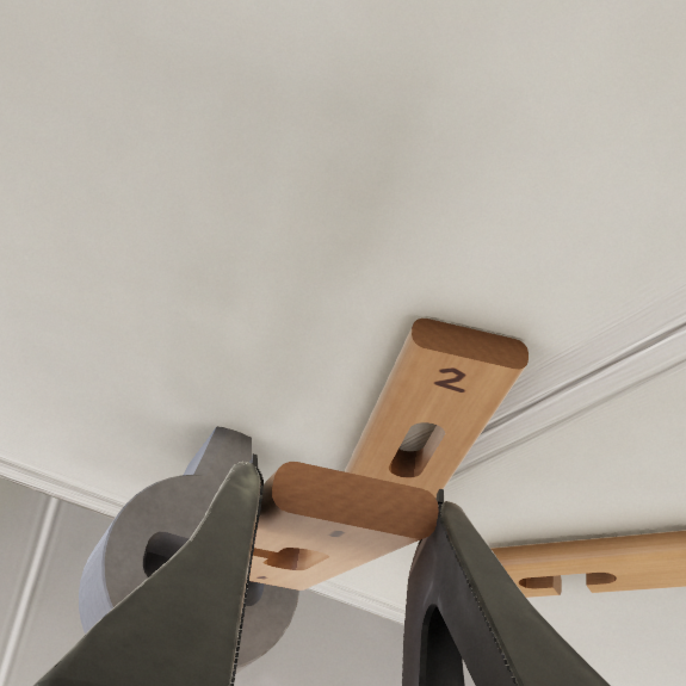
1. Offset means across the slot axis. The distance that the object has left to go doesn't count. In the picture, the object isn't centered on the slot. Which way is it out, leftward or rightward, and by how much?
Rightward, 7.3 mm
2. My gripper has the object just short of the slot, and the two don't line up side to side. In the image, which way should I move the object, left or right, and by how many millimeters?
Left, 7.3 mm
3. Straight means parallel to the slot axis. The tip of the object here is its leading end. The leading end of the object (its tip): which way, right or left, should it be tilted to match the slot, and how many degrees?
Left, 9°
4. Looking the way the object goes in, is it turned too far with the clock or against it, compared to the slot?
Against it
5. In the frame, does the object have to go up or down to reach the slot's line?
It has to go up in the frame.
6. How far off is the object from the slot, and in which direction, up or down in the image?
4.8 mm down
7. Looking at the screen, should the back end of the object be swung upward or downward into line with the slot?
upward
